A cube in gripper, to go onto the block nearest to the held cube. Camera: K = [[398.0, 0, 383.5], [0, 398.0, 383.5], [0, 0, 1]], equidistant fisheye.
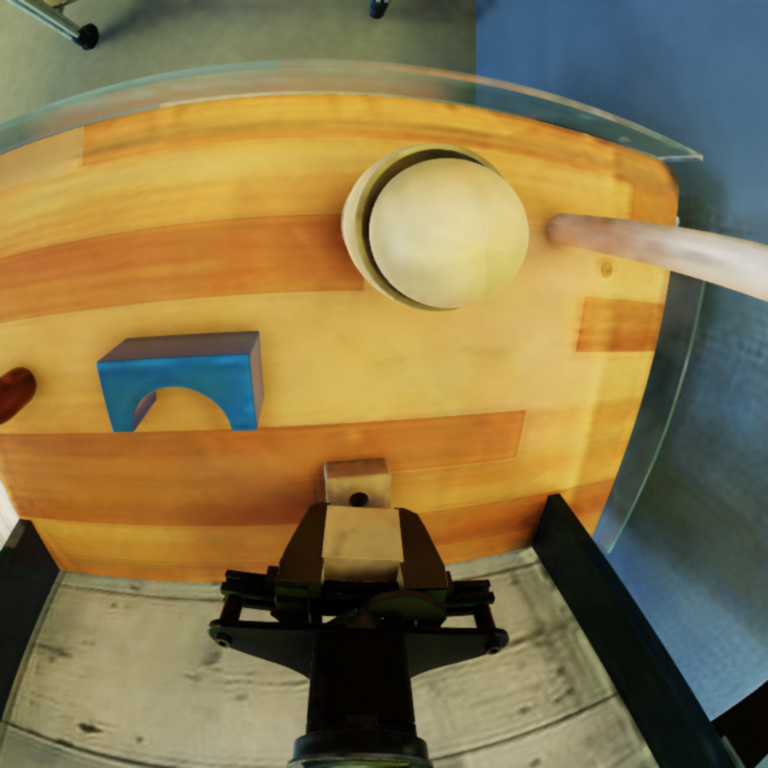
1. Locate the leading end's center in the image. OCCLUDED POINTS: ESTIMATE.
(360, 531)

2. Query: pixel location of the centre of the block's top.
(359, 501)

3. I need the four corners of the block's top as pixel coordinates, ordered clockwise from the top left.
(325, 479), (392, 473), (390, 520), (328, 526)

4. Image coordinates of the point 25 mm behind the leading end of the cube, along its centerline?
(360, 575)

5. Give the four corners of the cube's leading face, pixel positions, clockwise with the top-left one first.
(327, 504), (398, 508), (390, 553), (326, 550)

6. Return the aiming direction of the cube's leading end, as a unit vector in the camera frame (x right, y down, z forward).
[-0.04, -0.41, 0.91]

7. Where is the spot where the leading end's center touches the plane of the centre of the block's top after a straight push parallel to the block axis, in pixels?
(355, 505)

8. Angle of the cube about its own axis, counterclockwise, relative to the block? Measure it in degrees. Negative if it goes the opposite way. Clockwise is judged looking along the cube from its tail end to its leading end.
-4

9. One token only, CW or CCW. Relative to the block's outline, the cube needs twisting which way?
CCW

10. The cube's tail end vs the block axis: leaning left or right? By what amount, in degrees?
Left, 8°

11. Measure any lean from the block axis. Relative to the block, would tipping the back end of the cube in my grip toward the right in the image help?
Yes

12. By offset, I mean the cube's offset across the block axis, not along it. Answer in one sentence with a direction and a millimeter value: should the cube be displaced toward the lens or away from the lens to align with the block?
It should be displaced 2 mm toward the lens.

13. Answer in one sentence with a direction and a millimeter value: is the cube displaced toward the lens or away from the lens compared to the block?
It is displaced 2 mm away from the lens.

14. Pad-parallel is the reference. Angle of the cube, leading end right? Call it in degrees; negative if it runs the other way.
0
